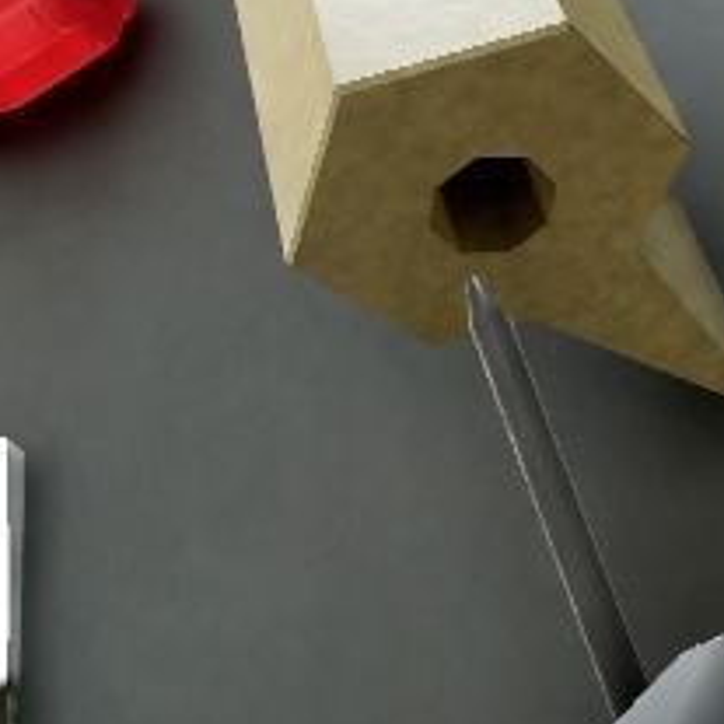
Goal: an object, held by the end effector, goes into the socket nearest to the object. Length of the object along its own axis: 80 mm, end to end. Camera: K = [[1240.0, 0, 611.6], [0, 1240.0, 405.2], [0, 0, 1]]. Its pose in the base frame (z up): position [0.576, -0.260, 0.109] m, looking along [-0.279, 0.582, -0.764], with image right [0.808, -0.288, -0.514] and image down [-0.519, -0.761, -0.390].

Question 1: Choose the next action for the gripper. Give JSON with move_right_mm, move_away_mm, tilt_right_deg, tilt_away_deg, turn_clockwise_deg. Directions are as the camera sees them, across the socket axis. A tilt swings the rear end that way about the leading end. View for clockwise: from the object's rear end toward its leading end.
{"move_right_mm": 2.4, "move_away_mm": 4.6, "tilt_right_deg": -2, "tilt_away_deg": -14, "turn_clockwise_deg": 0}

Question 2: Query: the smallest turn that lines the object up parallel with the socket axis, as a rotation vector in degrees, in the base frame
[-14, 0, 4]

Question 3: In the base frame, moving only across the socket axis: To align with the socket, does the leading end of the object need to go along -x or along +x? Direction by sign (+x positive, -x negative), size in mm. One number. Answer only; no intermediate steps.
0

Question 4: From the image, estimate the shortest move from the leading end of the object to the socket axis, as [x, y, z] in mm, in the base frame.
[0.3, 0.0, -5.2]

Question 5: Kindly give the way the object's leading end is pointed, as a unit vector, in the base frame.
[0.06, 0.97, 0.24]

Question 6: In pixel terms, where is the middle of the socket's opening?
(493, 207)

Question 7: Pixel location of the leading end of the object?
(473, 279)

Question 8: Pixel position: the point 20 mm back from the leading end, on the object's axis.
(599, 616)

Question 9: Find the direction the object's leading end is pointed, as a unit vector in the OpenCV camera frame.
[-0.35, -0.86, 0.36]

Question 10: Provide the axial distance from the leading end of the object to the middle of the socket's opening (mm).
10 mm

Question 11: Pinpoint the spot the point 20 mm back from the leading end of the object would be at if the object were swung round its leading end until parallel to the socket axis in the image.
(571, 587)

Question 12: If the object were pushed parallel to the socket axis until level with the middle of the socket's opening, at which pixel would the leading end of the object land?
(437, 165)
